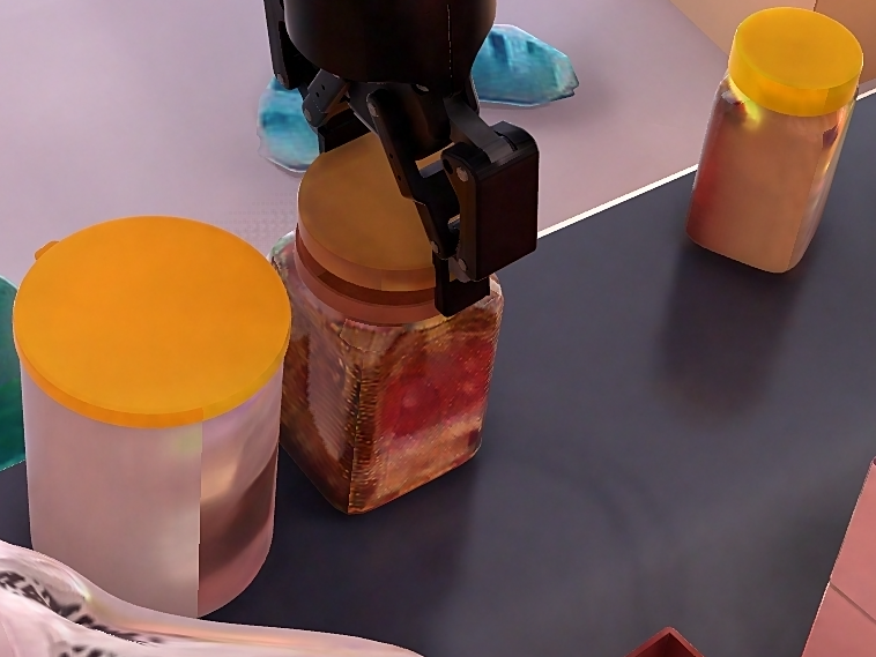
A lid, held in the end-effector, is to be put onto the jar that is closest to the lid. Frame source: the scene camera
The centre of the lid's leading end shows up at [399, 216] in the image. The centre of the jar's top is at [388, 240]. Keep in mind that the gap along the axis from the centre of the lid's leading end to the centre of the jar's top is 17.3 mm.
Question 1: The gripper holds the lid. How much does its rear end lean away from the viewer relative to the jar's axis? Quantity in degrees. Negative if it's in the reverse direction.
-2

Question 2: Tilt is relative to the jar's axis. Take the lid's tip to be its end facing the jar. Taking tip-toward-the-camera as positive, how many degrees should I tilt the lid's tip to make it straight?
2 degrees

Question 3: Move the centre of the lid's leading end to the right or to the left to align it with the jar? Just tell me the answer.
left

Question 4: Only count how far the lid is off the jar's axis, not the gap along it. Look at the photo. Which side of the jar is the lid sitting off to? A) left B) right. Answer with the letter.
B

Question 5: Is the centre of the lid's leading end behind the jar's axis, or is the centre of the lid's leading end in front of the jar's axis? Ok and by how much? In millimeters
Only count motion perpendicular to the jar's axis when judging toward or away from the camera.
in front, 3.7 mm

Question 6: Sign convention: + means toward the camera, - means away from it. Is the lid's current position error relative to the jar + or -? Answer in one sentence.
The error is +.

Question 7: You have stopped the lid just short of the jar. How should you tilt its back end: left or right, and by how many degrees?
Right, 5°
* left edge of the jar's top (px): [295, 230]
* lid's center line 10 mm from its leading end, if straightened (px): [401, 198]
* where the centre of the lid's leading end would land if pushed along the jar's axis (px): [396, 248]
